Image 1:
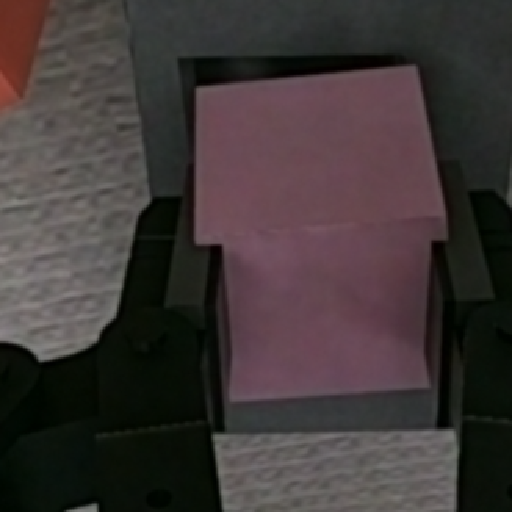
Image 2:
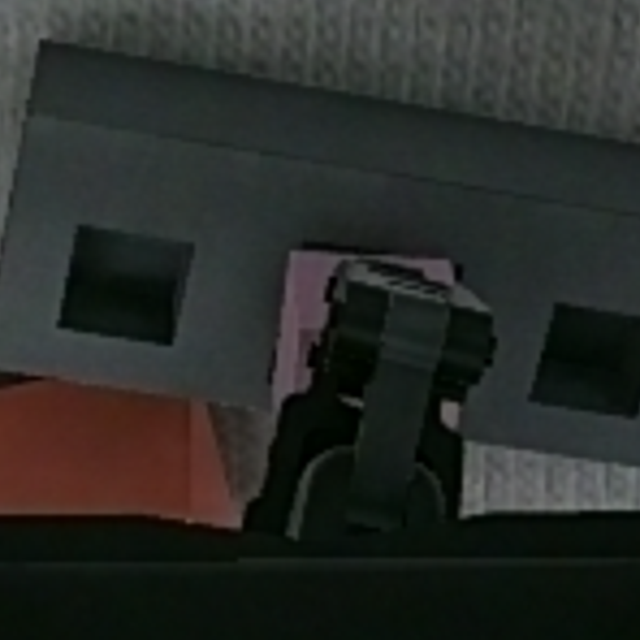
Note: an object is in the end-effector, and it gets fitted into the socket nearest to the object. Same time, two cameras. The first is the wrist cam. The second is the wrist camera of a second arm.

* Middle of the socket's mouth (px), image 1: (294, 143)
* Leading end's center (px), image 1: (320, 161)
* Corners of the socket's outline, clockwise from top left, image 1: (177, 57), (406, 51), (399, 220), (195, 225)
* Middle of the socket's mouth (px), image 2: (364, 324)
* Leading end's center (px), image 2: (360, 324)
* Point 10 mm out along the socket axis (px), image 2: (368, 348)
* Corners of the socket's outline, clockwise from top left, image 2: (300, 238), (464, 265), (426, 407), (266, 382)
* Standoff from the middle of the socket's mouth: 8 mm
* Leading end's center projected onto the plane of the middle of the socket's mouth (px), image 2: (357, 306)
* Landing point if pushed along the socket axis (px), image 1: (319, 130)
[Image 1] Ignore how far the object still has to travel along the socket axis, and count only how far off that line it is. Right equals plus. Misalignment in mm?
4 mm
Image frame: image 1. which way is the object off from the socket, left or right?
right
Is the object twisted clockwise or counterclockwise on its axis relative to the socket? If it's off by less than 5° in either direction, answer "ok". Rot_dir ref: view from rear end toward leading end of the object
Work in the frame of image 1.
Counterclockwise
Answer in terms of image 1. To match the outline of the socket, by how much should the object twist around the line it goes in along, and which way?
Clockwise, 6°.
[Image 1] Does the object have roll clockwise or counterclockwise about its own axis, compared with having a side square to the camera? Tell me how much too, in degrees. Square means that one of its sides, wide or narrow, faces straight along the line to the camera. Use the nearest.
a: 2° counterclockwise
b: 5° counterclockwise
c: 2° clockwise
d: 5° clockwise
b
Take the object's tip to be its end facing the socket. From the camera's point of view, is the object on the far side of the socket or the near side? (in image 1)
The near side
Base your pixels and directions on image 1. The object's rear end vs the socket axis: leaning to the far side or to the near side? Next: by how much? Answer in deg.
Near side, 1°
